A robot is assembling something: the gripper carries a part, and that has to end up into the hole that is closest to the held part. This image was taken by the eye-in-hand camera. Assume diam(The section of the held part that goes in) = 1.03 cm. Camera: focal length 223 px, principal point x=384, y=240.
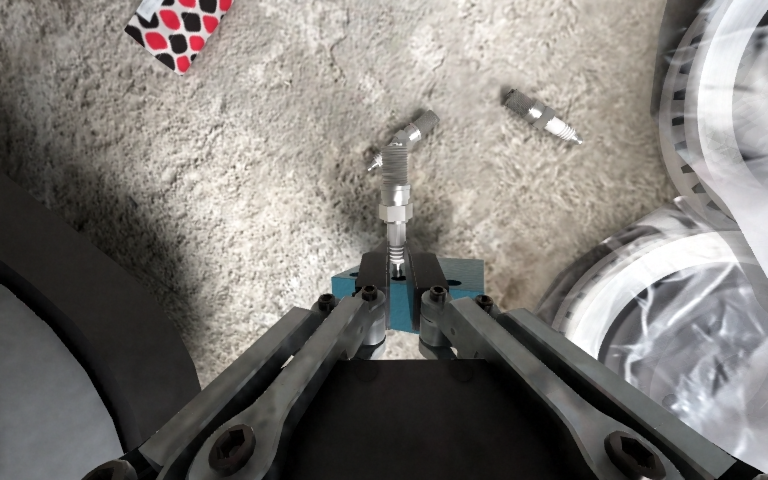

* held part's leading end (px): x=397, y=275
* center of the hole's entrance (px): x=400, y=278
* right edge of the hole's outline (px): x=409, y=278
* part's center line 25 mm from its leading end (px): x=396, y=236
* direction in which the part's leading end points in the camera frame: [0.04, 0.94, 0.33]
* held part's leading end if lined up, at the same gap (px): x=400, y=275
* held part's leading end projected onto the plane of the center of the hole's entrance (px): x=397, y=278
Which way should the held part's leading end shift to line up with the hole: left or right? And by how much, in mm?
2 mm right
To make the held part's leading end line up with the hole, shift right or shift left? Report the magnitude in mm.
2 mm right
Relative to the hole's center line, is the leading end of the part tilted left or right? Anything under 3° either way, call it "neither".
neither
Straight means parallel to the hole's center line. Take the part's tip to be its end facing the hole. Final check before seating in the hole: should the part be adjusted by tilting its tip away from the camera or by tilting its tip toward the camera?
It should be adjusted by tilting its tip 13° toward the camera.
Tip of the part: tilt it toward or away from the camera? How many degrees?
Toward, 13°
